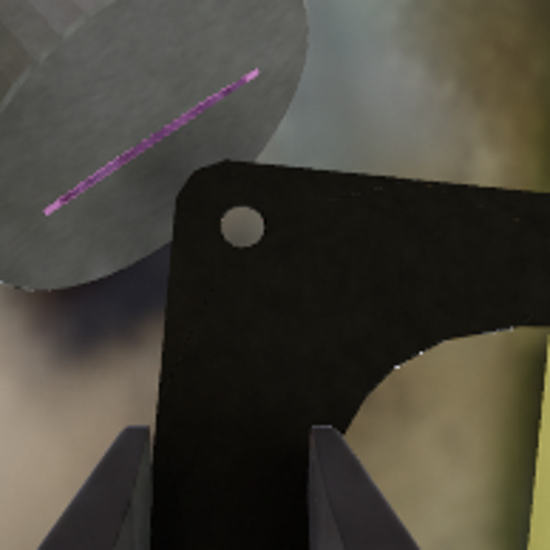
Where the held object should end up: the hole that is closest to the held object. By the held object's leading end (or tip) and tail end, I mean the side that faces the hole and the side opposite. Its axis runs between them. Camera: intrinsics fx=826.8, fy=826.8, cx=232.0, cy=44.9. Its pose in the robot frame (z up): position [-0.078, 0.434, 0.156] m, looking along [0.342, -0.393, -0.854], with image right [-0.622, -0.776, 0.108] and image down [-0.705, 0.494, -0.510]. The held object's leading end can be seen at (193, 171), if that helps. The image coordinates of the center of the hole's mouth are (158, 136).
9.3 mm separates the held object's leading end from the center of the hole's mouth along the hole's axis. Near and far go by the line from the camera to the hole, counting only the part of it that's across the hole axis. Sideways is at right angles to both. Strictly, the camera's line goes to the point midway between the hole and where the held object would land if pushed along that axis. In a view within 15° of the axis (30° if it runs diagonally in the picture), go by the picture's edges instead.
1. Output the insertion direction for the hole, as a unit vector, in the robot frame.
[0.97, 0.00, -0.24]
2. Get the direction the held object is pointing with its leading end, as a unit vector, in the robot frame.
[1.00, 0.03, -0.09]
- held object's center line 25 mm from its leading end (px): (305, 296)
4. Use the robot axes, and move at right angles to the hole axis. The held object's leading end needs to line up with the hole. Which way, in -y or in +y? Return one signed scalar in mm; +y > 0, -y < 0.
0.2
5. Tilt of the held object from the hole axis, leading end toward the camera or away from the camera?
toward
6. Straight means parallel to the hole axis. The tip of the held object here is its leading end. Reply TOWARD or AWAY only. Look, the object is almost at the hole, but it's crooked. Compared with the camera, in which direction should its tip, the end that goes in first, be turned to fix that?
AWAY
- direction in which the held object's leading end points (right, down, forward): [-0.65, -0.64, 0.40]
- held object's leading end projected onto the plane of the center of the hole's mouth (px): (158, 133)
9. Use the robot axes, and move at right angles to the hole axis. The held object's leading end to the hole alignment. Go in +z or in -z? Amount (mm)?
-z, 0.5 mm
